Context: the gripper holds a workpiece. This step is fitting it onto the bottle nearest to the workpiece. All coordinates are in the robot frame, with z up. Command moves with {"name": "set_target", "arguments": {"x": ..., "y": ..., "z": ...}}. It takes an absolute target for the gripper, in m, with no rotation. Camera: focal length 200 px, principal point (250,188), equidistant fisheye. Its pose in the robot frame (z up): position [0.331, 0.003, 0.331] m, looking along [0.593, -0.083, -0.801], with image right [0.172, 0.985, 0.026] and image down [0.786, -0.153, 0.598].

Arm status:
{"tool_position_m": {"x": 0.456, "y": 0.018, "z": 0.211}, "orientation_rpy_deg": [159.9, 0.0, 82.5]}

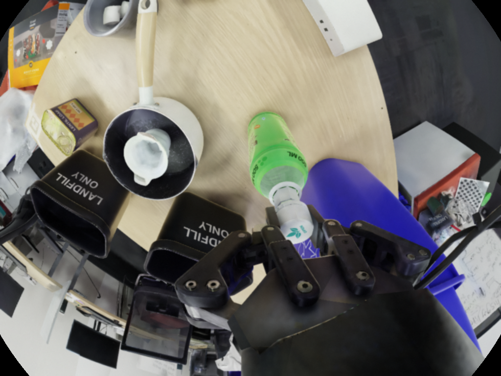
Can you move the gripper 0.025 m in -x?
{"name": "set_target", "arguments": {"x": 0.431, "y": 0.018, "z": 0.211}}

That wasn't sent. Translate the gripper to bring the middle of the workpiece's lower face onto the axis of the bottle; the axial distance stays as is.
{"name": "set_target", "arguments": {"x": 0.462, "y": 0.018, "z": 0.211}}
